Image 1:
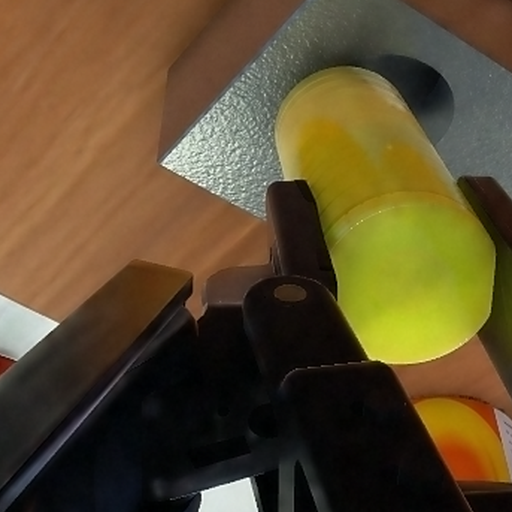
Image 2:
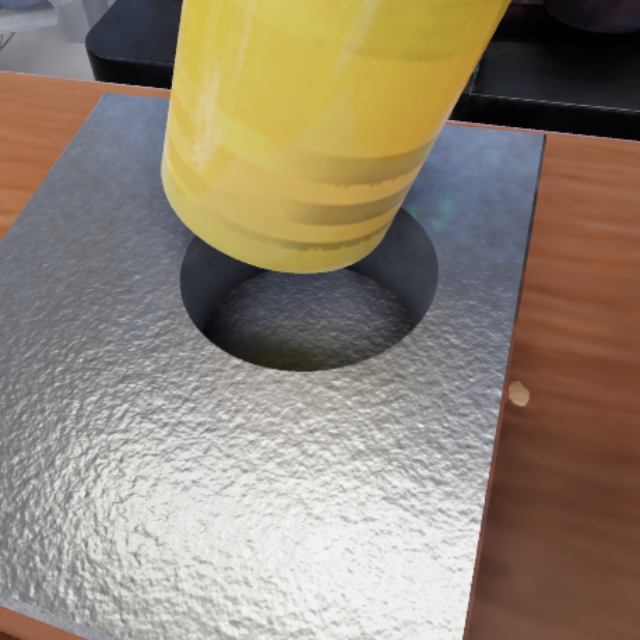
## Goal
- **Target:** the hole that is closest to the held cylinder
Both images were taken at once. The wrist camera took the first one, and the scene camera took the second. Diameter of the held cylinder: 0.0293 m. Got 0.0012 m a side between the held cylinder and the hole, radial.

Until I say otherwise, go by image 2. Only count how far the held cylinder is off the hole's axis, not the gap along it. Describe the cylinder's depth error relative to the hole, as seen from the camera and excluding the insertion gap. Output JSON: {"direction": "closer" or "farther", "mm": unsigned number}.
{"direction": "farther", "mm": 8.6}
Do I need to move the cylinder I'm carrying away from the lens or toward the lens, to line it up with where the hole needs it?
I need to move it toward the lens.
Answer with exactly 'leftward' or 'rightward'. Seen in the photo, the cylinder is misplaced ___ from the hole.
leftward
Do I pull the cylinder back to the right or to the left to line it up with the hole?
right
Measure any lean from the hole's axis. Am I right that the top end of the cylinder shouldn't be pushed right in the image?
Yes
